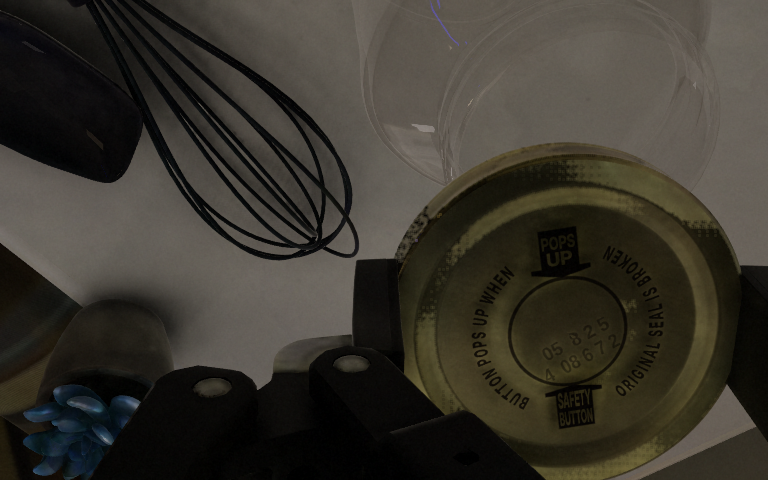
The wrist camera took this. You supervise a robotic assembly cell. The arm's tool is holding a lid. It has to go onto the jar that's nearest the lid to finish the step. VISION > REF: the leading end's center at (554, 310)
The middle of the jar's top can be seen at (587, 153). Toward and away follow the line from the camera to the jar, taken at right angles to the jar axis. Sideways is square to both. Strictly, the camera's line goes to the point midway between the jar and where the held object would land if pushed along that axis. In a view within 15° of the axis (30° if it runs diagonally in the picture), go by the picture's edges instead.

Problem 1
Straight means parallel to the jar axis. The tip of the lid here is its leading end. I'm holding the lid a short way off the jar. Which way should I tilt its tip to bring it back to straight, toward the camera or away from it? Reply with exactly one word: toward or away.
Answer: toward

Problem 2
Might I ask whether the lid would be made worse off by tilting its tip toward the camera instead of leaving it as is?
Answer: No

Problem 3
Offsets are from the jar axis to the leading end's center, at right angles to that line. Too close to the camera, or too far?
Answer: Too far.

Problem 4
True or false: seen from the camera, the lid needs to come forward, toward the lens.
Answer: True

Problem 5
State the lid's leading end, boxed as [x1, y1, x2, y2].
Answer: [383, 141, 723, 459]

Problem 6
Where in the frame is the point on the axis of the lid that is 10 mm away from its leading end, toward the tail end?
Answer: (565, 331)

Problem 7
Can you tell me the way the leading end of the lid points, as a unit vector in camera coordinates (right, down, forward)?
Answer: [-0.03, -0.31, 0.95]

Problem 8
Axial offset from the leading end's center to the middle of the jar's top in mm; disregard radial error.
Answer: 34.2 mm

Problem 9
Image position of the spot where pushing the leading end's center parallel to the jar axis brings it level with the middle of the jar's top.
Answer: (511, 203)

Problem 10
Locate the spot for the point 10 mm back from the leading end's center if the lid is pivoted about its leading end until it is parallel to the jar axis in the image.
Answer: (569, 347)
